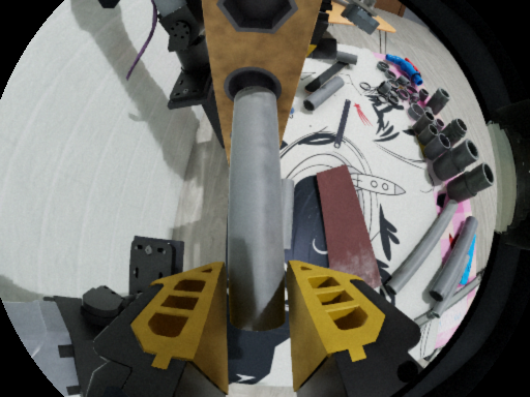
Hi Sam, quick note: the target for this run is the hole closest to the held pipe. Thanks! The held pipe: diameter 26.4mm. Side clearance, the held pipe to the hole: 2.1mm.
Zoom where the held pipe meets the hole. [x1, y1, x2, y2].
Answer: [120, 20, 360, 260]
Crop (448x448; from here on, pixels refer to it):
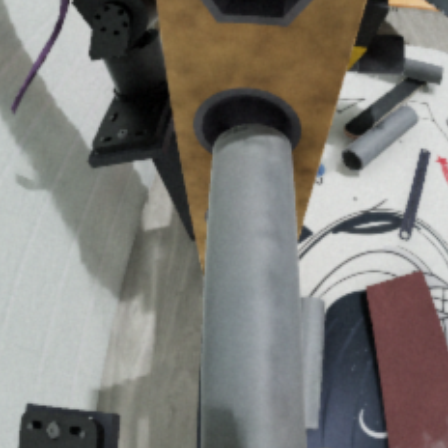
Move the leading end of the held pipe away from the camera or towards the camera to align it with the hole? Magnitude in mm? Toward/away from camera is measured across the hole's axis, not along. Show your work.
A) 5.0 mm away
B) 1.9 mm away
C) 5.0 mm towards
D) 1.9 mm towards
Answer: Leading end at (252, 150), hole at (246, 130)
Gap along the axis ≈ 4.8 mm
Pushed straight in, it lands at (253, 141)
Its miss has a component of 10.4 px away from the camera
Scale that way ≈ 2.06 px/mm
Offset = 10.4 / 2.06 = 5.0 mm
=> C
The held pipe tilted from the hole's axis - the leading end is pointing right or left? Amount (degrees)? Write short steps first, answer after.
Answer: Leading end at (252, 150)
50 mm back along its center line: (252, 284)
If it were straight, that would be at (235, 281)
The difference has a component of 16.6 px right
At about 3.64 px/mm, that's 16.6 / 3.64 = 4.6 mm
Its rear end leans asin(4.6 / 50) = 5° that way, so its leading end points left
=> left, 5 degrees
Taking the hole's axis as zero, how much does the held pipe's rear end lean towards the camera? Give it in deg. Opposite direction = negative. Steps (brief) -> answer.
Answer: Leading end at (252, 150)
50 mm back along its center line: (252, 284)
If it were straight, that would be at (235, 281)
The difference has a component of 1.8 px away from the camera
At about 1.51 px/mm, that's 1.8 / 1.51 = 1.2 mm
Its rear end leans asin(1.2 / 50) = 1° that way, so its leading end points towards the camera
=> -1
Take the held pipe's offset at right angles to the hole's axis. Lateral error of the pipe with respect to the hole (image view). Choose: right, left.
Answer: Right
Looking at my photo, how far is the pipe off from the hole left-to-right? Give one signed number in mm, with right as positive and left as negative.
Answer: +2.9 mm
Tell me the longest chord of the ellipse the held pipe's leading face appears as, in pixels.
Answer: 78 px
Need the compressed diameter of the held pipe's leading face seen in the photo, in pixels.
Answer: 51 px
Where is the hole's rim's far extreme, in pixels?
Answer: (242, 160)
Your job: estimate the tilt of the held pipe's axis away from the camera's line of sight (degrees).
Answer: 47 degrees
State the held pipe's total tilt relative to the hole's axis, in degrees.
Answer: 5 degrees
